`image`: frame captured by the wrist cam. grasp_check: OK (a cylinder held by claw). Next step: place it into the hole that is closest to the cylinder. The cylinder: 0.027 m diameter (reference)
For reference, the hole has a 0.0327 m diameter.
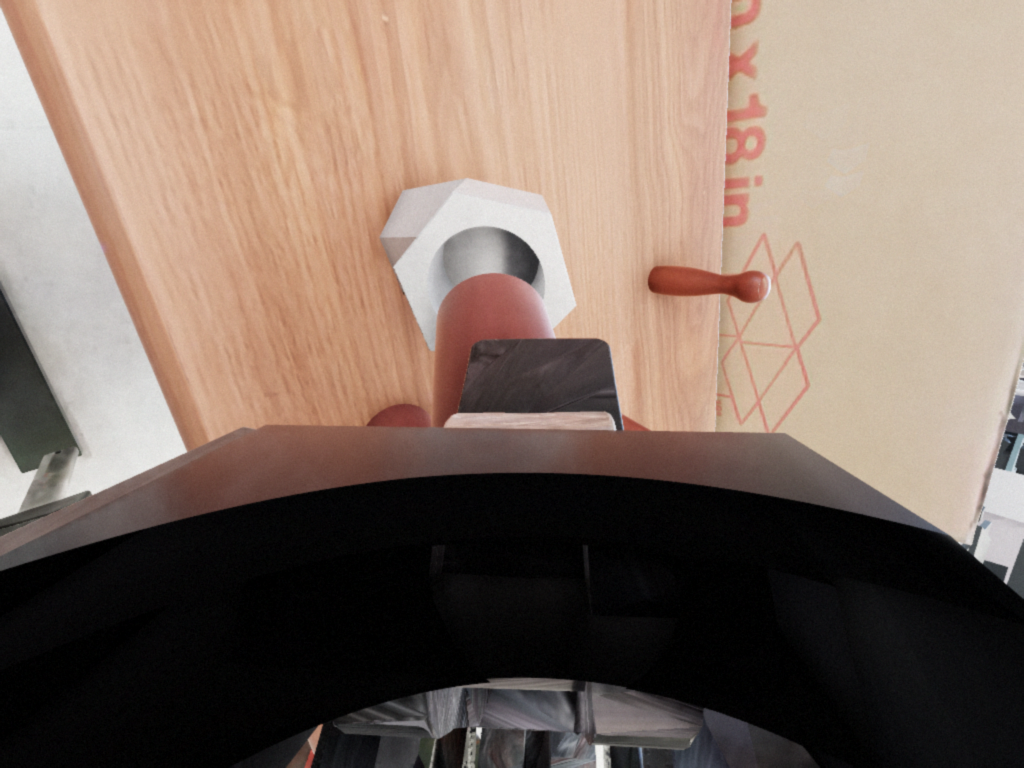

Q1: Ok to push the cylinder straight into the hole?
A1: No. Tilt the cylinder's back end 7° left and 9° towards the camera, pivoting on its leading end. Move the cylinder 2.9 mm left and 2.9 mm towards the camera. Then guide it straight in.
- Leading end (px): (492, 324)
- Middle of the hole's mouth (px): (486, 287)
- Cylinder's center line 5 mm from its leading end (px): (494, 334)
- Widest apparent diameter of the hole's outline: 119 px
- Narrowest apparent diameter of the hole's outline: 114 px
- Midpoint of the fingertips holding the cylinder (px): (541, 428)
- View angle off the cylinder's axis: 30°
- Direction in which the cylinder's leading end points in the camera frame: [-0.10, -0.60, 0.79]
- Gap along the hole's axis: 20.3 mm
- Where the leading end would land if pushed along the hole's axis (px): (495, 299)
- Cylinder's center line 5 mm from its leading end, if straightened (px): (491, 331)
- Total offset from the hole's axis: 4.1 mm
